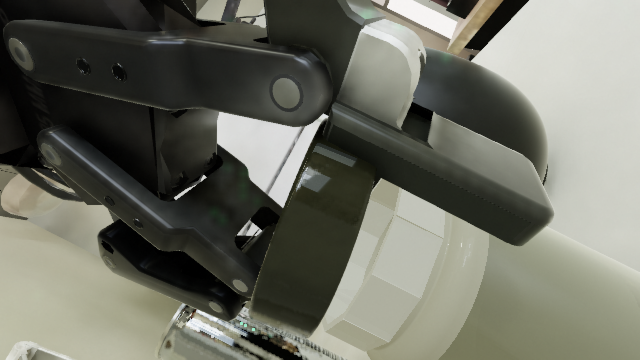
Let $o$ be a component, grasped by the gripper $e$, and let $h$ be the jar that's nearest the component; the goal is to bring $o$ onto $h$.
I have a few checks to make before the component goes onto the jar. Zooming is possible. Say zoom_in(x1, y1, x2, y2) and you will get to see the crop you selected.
zoom_in(200, 10, 550, 360)
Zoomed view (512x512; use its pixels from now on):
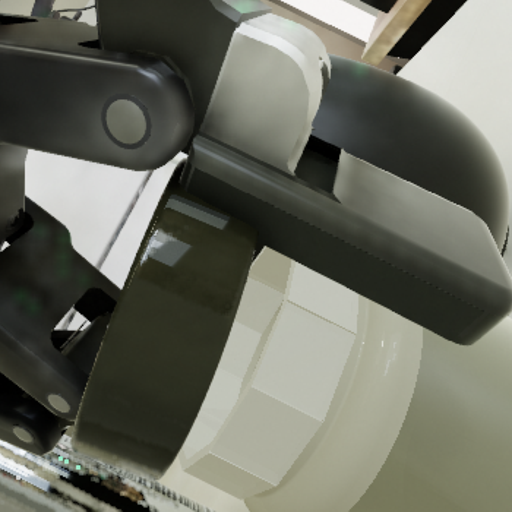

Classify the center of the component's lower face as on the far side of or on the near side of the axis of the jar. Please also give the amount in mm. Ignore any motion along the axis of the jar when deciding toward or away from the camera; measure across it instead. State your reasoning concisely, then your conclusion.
Leading end at (203, 323), jar at (232, 339)
Gap along the axis ≈ 5.1 mm
Pushed straight on, it lands at (233, 338)
Its miss has a component of 0.5 px to the near side
Scale that way ≈ 1.36 px/mm
Offset = 0.5 / 1.36 = 0.4 mm
So: 0.4 mm to the near side

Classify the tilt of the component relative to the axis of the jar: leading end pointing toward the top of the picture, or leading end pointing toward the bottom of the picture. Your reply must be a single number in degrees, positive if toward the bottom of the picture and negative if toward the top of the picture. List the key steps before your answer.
Leading end at (203, 323)
10 mm back along its center line: (142, 300)
If it were straight, that would be at (144, 293)
The difference has a component of 6.6 px toward the bottom of the picture
At about 6.64 px/mm, that's 6.6 / 6.64 = 1.0 mm
Its tail end leans asin(1.0 / 10) = 6° that way, so its leading end points toward the top of the picture
So: -6

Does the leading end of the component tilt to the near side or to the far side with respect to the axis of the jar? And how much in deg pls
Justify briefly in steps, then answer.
If it were straight, the component would be seen about 83° from end-on
It's seen about 83° from end-on
Its tail end leans 83 - 83 = 0°
So: 0°

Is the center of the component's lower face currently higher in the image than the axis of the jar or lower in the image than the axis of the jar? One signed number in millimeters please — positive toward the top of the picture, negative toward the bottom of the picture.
0.2

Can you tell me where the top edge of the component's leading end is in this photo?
(251, 190)

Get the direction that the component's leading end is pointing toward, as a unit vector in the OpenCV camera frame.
[0.94, 0.35, 0.01]

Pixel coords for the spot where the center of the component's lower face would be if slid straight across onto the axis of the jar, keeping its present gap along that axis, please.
(202, 324)
